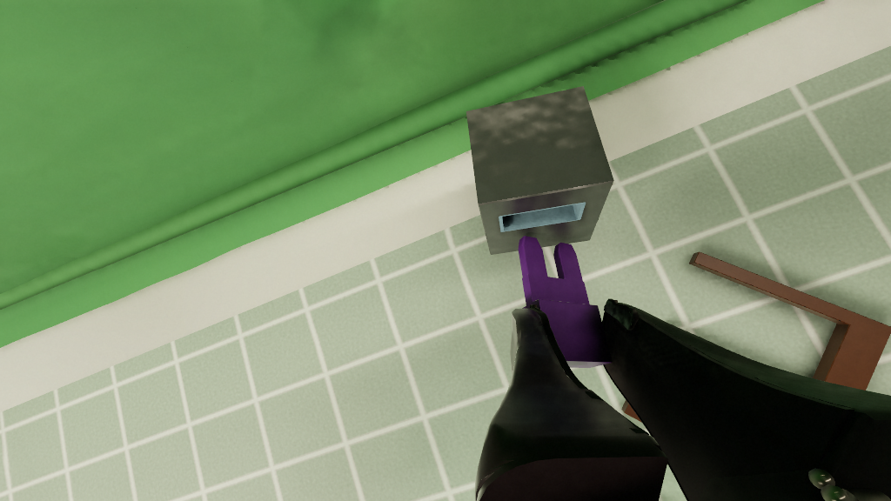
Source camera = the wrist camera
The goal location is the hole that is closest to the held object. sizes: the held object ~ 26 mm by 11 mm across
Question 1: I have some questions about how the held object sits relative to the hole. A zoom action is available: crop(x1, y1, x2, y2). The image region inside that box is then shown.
crop(390, 100, 670, 380)
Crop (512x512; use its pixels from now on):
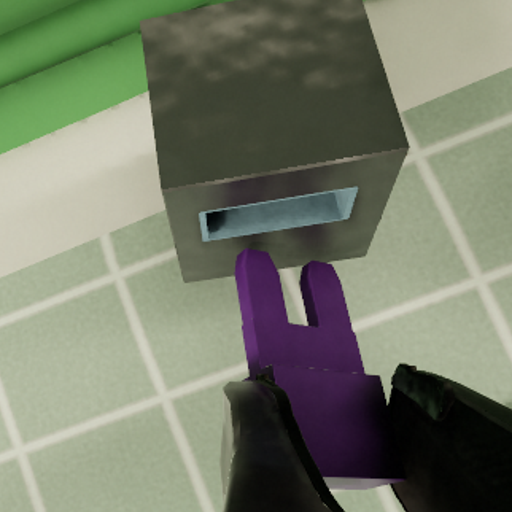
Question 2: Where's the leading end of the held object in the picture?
(285, 258)
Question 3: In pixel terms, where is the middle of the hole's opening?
(275, 215)
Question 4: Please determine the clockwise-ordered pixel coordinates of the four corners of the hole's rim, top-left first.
(205, 212), (351, 189), (342, 218), (208, 239)
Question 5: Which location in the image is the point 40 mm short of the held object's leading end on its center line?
(323, 444)
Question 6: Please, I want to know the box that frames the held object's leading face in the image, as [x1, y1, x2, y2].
[233, 245, 335, 270]
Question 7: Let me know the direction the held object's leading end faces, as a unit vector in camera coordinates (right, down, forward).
[-0.04, -0.88, 0.46]
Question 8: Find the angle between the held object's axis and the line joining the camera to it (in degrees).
63°
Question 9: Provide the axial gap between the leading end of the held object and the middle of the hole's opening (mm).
2 mm
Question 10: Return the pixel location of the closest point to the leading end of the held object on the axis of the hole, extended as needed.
(277, 225)
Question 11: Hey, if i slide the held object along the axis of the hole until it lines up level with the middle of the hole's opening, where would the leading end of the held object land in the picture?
(283, 249)
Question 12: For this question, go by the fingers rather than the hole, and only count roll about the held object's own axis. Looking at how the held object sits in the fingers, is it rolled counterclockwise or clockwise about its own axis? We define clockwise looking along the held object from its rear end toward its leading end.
Clockwise
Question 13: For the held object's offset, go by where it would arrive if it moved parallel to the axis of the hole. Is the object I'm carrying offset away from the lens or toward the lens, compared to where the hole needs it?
It's offset away from the lens.
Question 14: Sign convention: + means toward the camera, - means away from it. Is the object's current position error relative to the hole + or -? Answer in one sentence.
The error is -.
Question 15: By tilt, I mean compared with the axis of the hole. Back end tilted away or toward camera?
toward
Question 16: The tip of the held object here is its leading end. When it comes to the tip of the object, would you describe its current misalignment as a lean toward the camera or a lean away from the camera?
Away
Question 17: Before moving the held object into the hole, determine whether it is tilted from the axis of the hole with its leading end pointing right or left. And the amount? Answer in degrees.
0°
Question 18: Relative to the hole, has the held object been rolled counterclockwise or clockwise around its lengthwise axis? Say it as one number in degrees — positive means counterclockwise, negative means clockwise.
-35
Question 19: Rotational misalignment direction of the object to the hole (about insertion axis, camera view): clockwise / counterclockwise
clockwise
